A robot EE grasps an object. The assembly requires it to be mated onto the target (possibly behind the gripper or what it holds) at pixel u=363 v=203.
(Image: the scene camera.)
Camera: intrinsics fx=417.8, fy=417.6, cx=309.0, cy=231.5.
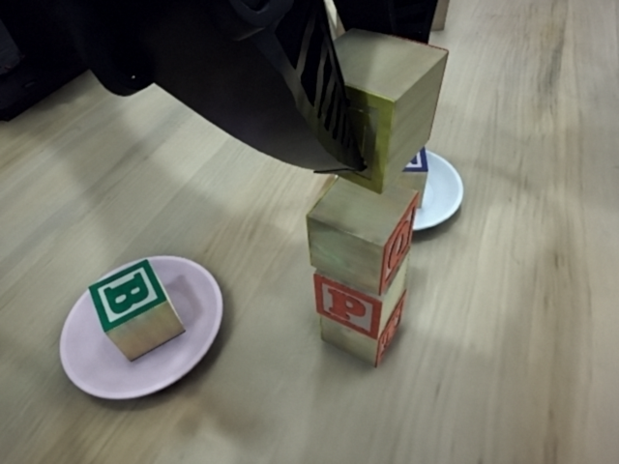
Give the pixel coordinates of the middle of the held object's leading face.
(364, 149)
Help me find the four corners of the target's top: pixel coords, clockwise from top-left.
(344, 166), (420, 191), (386, 247), (304, 215)
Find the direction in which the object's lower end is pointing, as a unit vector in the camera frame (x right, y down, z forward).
[0.03, 0.66, 0.75]
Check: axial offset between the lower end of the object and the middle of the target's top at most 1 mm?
no
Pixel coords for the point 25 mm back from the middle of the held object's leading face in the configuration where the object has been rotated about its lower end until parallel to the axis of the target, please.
(368, 72)
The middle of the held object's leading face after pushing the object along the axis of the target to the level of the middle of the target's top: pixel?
(361, 202)
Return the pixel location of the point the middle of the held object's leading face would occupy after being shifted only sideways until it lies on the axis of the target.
(366, 150)
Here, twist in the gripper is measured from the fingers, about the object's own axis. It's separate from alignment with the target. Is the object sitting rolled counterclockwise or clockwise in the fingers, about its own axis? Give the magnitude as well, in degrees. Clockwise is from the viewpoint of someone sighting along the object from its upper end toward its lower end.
clockwise, 7°
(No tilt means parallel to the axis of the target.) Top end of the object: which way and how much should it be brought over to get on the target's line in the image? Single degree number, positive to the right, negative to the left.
-2°
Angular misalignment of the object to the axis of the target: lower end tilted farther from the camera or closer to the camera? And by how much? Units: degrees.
0°
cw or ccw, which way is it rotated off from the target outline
cw
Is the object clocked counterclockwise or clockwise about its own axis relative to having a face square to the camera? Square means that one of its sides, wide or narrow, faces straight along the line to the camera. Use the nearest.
clockwise
